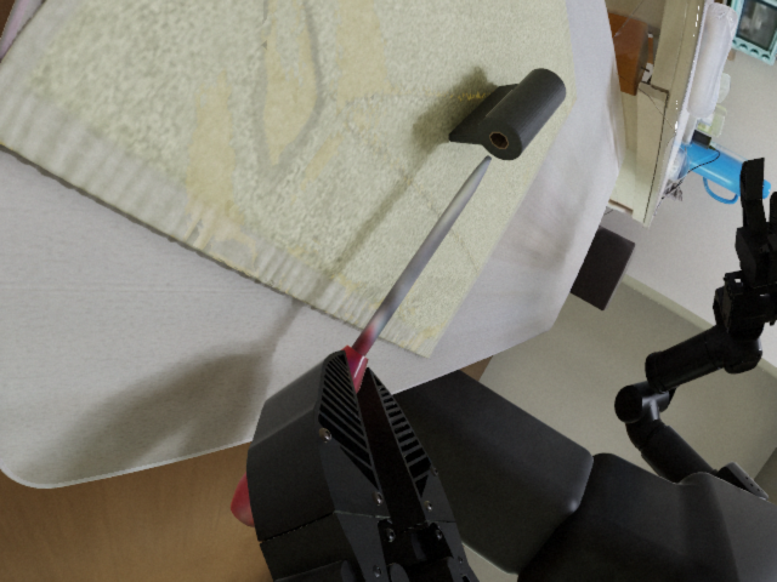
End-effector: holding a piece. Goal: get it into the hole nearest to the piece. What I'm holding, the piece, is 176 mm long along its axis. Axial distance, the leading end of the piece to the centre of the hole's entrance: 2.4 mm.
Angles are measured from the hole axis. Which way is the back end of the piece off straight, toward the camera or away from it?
Away from the camera, by 5°.

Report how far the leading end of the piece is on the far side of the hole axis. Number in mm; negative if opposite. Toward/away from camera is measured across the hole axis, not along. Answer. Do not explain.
10

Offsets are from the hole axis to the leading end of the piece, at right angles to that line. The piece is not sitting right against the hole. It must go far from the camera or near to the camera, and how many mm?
Near to the camera, by 10 mm.

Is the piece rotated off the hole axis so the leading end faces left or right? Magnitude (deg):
6° left

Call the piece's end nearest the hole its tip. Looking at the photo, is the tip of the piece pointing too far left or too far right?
It's pointing too far left.

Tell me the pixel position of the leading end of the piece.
[489, 157]

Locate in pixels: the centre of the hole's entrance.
[498, 140]

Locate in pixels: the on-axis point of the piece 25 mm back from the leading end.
[460, 199]

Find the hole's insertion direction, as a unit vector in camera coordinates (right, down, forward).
[0.62, -0.74, 0.26]

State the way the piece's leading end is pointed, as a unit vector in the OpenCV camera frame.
[0.56, -0.81, 0.17]

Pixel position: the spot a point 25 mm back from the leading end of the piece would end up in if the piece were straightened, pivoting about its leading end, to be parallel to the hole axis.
[457, 193]

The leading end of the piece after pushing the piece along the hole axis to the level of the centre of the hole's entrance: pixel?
[492, 154]
